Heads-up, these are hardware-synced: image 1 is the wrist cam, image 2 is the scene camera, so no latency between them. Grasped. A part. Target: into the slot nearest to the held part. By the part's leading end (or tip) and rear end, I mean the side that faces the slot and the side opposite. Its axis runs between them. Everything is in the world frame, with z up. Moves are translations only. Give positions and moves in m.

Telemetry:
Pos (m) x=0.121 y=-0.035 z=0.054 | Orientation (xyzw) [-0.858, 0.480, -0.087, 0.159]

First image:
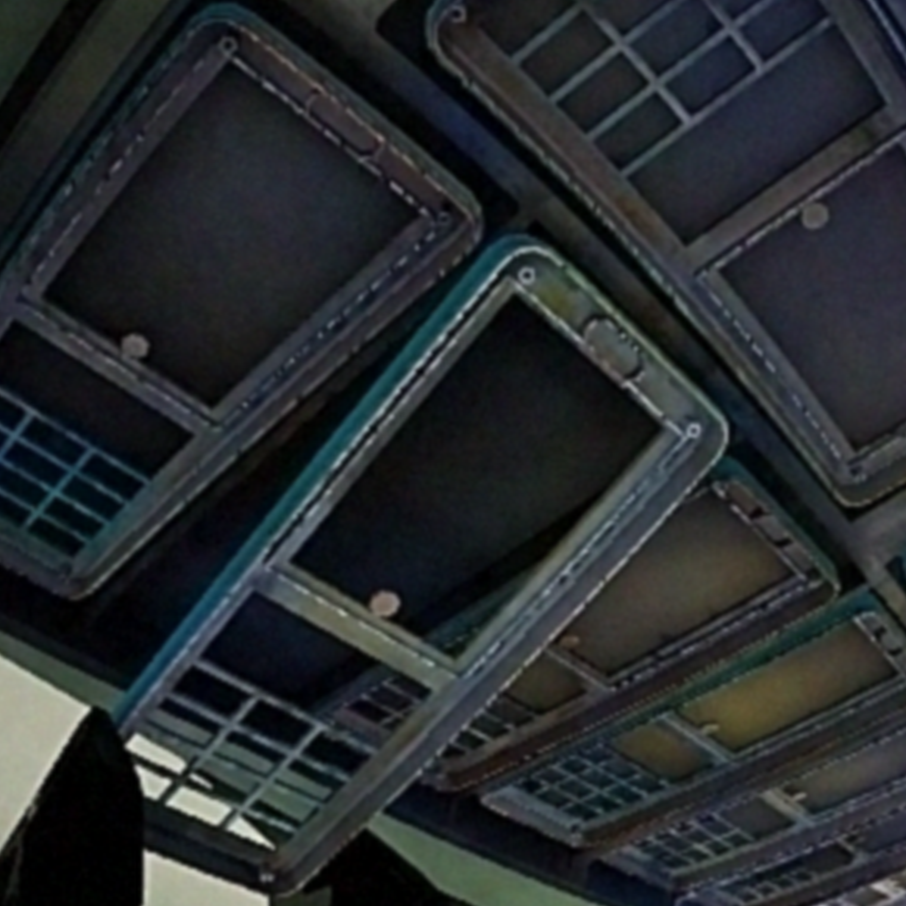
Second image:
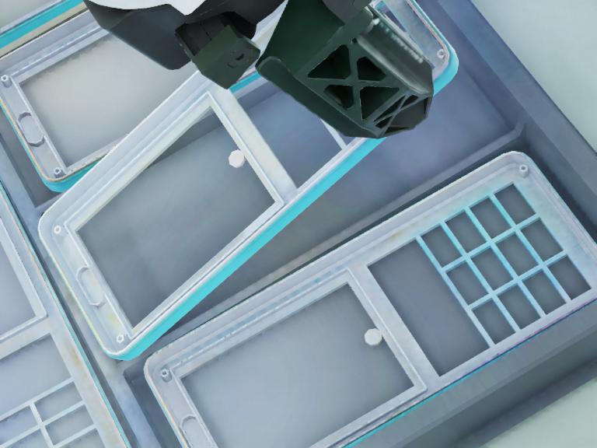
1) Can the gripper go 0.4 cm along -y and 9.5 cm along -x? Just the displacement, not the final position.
x=-0.095 y=-0.004 z=0.000
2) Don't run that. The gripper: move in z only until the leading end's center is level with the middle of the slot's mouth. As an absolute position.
x=0.121 y=-0.035 z=0.026
